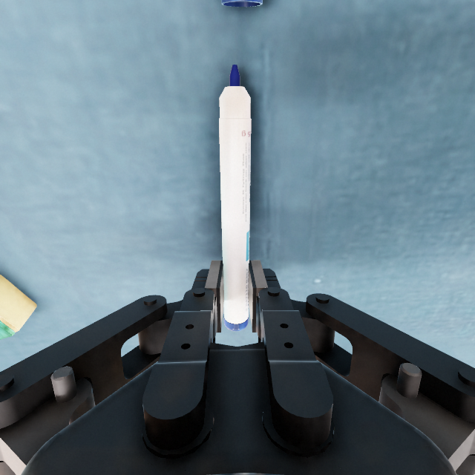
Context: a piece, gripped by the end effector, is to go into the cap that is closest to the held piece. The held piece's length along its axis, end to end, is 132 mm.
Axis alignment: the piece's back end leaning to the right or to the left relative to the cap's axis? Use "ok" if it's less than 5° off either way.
ok
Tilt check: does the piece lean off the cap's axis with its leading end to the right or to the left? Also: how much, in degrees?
0°
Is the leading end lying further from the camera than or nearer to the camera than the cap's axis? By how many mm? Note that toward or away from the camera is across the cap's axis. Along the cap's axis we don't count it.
Unclear from this view: somewhere between 2.0 mm nearer and 10.0 mm further. I'd look again from closer, or from another side.
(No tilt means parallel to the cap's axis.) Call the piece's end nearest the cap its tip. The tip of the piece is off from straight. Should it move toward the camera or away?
toward
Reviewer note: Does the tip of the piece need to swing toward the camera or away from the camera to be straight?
The tip needs to swing 10° toward the camera.
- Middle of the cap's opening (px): [241, 4]
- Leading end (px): [234, 65]
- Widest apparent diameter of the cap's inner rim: 38 px
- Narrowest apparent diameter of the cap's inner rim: 5 px
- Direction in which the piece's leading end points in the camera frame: [0.00, -0.92, -0.39]
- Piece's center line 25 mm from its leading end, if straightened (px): [234, 129]
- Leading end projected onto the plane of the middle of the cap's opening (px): [234, 5]
